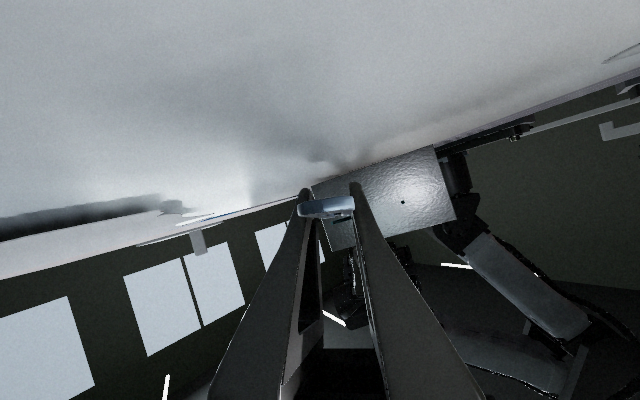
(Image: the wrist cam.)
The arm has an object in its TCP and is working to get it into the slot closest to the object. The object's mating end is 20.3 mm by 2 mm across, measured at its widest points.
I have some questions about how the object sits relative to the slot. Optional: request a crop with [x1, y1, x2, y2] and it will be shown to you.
[290, 190, 390, 290]
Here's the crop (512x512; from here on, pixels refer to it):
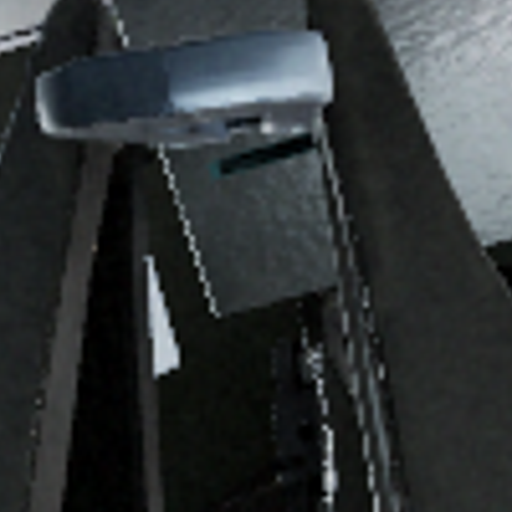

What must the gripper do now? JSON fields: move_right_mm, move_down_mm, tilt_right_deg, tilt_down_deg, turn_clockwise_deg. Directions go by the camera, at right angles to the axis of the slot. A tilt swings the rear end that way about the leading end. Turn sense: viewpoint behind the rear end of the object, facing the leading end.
{"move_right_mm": 0.7, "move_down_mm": 8.7, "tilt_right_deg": -3, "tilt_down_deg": 10, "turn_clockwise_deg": -9}

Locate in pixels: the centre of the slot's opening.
(270, 153)

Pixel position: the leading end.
(256, 127)

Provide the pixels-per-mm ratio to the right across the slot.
5.0

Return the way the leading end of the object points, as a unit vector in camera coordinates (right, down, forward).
[0.15, 0.10, 0.98]

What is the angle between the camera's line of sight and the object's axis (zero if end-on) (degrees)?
3.3°

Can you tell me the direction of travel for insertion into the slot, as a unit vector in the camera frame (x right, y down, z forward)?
[0.20, -0.07, 0.98]

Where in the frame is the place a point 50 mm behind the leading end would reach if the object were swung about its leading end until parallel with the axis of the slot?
(218, 184)

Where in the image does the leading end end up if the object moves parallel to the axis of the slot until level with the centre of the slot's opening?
(267, 110)
